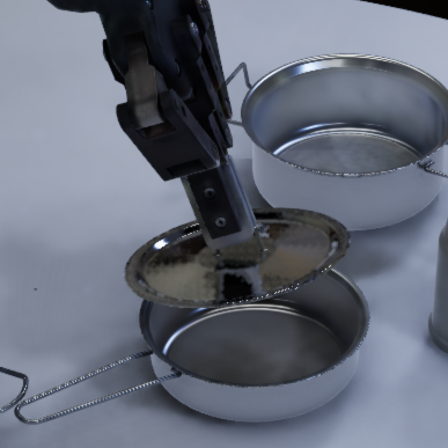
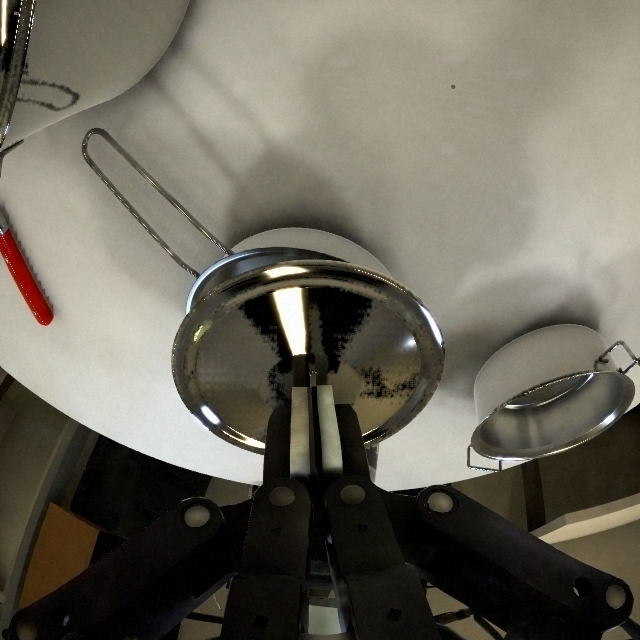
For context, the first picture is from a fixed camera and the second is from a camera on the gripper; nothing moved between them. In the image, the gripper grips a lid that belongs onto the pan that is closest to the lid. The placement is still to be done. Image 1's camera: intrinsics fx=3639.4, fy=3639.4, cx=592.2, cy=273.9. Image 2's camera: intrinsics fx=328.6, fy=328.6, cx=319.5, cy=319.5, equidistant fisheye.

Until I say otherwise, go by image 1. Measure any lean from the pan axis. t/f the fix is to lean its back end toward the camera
true
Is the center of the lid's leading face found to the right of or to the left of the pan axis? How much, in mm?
Left, 6.0 mm
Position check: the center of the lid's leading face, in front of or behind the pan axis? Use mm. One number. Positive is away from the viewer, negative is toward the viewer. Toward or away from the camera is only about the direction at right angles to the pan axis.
13.2
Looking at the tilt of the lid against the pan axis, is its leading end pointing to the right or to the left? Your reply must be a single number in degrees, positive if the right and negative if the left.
9
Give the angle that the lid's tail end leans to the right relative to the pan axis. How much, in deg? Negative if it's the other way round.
-9
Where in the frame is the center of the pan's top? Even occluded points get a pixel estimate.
(254, 315)
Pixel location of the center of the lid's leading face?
(240, 257)
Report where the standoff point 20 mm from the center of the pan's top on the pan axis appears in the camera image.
(254, 279)
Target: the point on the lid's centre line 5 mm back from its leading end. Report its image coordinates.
(238, 247)
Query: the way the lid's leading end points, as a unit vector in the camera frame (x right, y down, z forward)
[0.13, 0.90, 0.42]
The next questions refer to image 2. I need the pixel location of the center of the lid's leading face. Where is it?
(318, 385)
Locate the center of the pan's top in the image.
(295, 347)
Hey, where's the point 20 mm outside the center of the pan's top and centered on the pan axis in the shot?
(286, 387)
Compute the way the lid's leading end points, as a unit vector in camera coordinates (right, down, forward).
[-0.07, -0.58, 0.81]
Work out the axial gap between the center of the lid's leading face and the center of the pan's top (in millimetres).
21.8 mm
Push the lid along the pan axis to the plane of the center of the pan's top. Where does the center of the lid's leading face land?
(326, 340)
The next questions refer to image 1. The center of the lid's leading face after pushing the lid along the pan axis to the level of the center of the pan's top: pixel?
(240, 297)
